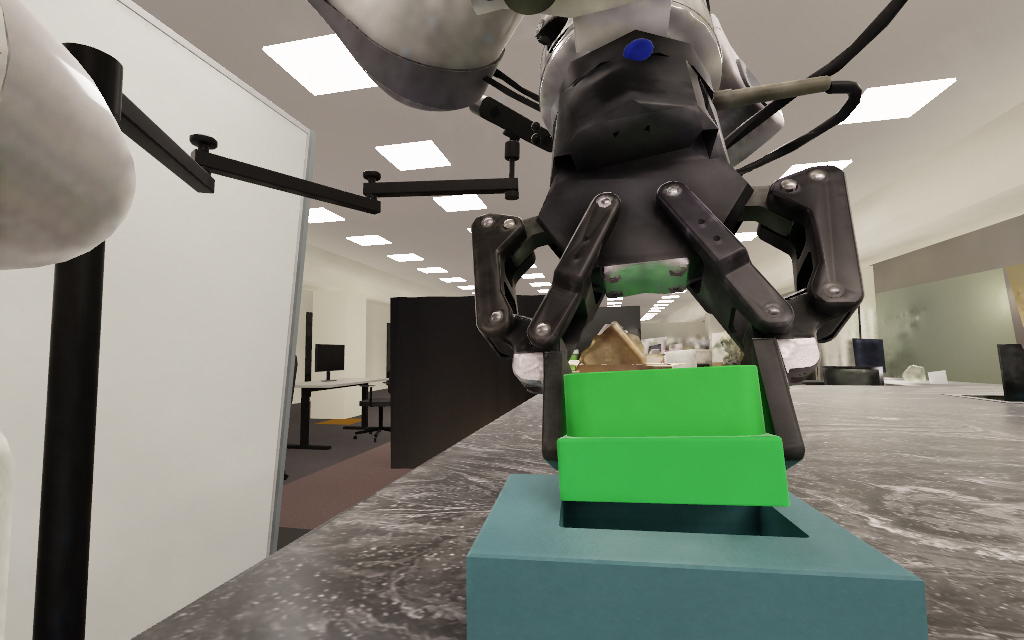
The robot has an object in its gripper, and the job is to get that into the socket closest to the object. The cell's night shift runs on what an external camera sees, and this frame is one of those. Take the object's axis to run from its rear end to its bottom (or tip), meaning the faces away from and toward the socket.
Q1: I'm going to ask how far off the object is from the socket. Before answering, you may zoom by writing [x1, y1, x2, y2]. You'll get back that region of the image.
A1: [400, 110, 930, 640]
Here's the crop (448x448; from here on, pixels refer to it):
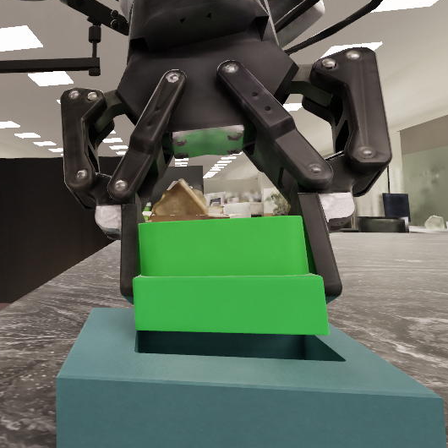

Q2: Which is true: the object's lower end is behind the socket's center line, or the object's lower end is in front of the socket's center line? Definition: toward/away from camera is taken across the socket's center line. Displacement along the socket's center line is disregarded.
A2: Behind

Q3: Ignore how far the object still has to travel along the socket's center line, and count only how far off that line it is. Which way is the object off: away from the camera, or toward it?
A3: away

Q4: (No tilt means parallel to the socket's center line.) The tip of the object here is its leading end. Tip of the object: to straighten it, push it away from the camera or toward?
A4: Away

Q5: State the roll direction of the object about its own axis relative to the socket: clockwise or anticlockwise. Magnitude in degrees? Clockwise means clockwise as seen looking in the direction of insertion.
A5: Clockwise, 8°

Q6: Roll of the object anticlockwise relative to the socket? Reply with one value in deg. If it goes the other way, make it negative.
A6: -8

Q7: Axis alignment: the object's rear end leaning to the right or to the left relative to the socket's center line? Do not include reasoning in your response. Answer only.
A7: Left

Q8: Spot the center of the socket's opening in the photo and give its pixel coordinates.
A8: [226, 338]

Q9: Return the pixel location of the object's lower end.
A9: [224, 322]

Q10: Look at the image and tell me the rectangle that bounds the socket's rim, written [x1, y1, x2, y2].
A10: [134, 320, 348, 361]

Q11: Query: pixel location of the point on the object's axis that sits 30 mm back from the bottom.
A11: [216, 242]

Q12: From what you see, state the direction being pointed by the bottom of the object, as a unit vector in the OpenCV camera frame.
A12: [0.04, 0.98, -0.17]

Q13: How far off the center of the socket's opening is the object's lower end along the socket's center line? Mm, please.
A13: 4.9 mm

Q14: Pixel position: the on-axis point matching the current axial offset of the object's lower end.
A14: [225, 324]

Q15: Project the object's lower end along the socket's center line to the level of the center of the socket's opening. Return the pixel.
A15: [224, 336]
